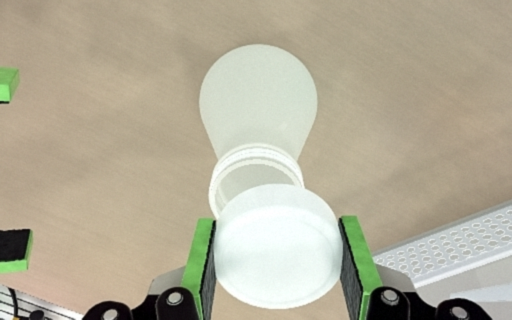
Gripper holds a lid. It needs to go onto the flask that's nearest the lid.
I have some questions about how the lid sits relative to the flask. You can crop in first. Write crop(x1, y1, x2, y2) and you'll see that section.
crop(140, 70, 390, 320)
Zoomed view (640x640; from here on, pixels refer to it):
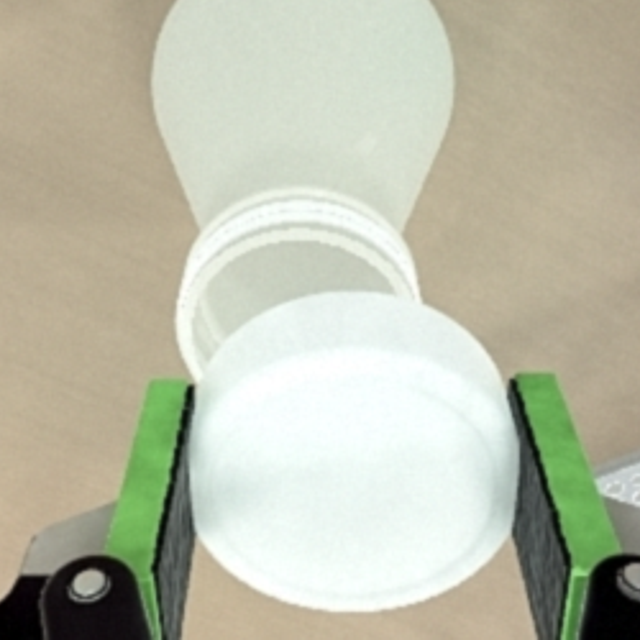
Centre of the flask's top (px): [300, 337]
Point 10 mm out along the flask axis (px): [300, 367]
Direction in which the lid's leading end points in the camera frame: [0.02, -0.46, 0.89]

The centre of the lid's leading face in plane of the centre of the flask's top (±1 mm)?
No
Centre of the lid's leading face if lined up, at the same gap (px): [300, 395]
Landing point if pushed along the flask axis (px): [345, 361]

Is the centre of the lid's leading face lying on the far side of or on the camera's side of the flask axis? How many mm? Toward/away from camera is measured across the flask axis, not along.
Far side, 5.7 mm

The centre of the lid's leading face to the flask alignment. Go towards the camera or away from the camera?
Towards

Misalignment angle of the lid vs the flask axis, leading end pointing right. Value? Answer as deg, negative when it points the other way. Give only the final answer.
1

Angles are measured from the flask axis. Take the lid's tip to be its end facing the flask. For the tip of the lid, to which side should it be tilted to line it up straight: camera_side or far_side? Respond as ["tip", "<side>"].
["tip", "far_side"]

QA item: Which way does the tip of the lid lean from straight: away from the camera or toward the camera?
The tip leans 2° toward the camera.
